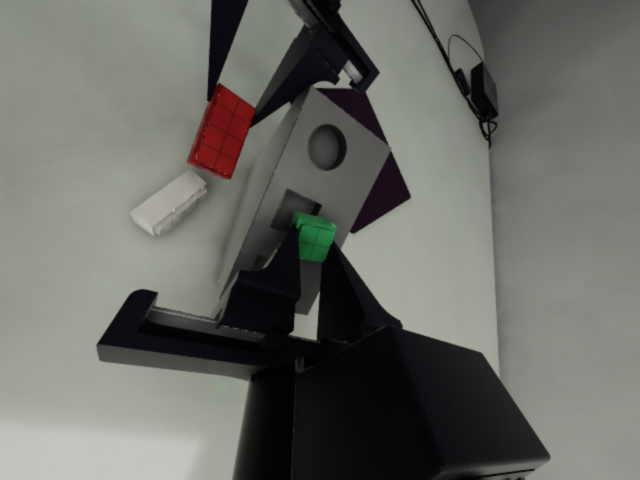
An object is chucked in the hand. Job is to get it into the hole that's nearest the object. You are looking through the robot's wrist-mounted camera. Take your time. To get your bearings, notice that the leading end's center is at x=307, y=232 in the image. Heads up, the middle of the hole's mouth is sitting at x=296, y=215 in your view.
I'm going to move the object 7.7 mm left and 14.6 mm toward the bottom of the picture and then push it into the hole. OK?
No. That move goes the wrong way. Tilt the object's rear end 8 degrees right and 4 degrees toward the top of the picture, pivoting on its leading end. Roll it 11 degrees clockwise, as seen from its rear end. Move the object 7.7 mm left and 14.6 mm toward the top of the picture. Then push it straight in.

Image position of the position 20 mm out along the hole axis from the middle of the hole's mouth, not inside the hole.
x=304, y=221

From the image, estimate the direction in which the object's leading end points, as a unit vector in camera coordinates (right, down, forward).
[-0.25, -0.40, 0.88]

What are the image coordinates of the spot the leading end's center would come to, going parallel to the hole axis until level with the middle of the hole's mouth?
x=305, y=231

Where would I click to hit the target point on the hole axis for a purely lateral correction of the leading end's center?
x=298, y=216
